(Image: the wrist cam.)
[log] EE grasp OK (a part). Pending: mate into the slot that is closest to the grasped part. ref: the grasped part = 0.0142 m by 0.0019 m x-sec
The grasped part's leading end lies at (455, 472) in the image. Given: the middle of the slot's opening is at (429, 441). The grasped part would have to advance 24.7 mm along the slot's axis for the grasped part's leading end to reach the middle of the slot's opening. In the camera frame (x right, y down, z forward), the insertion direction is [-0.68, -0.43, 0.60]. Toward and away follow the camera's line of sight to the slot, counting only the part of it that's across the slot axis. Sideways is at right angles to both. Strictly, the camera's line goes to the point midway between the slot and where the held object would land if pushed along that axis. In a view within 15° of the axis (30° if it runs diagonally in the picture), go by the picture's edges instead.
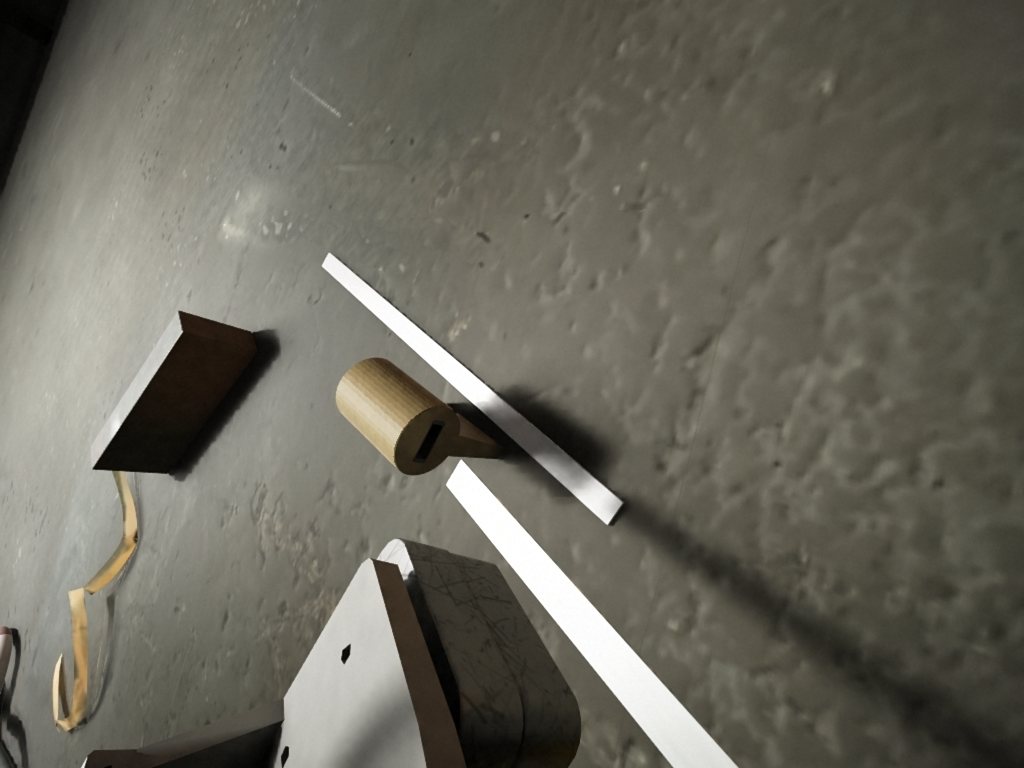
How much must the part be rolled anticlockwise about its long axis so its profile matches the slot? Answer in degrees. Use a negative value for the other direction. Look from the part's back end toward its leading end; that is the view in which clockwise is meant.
2
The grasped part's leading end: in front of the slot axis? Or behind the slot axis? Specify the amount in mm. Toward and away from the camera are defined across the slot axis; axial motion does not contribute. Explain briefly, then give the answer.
Leading end at (455, 472), slot at (429, 441)
Gap along the axis ≈ 24.7 mm
Pushed straight in, it lands at (424, 445)
Its miss has a component of 0.7 px toward the viewer
Scale that way ≈ 1.31 px/mm
Offset = 0.7 / 1.31 = 0.5 mm
Final answer: In front, 0.5 mm
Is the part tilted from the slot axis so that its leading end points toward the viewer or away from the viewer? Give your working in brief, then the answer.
Leading end at (455, 472)
50 mm back along its center line: (514, 542)
If it were straight, that would be at (530, 539)
The difference has a component of 8.5 px toward the viewer
At about 1.1 px/mm, that's 8.5 / 1.1 = 7.7 mm
Its back end leans asin(7.7 / 50) = 9° that way, so its leading end points away from the viewer
Final answer: Away
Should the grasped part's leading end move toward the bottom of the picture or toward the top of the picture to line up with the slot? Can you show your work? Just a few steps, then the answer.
Leading end at (455, 472), slot at (429, 441)
Gap along the axis ≈ 24.7 mm
Pushed straight in, it lands at (424, 445)
Its miss has a component of 5.8 px toward the bottom of the picture
Scale that way ≈ 2.07 px/mm
Offset = 5.8 / 2.07 = 2.8 mm
Final answer: Up
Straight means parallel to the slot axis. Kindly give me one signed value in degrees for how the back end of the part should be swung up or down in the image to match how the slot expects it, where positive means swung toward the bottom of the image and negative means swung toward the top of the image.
-5°
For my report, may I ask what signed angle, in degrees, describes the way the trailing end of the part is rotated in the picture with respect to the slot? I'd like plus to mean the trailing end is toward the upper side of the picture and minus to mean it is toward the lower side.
-5°
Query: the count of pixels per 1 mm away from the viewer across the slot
1.3
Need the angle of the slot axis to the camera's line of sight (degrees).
50°
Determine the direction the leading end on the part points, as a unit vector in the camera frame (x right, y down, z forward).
[-0.55, -0.42, 0.73]
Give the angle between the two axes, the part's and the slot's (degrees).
10°
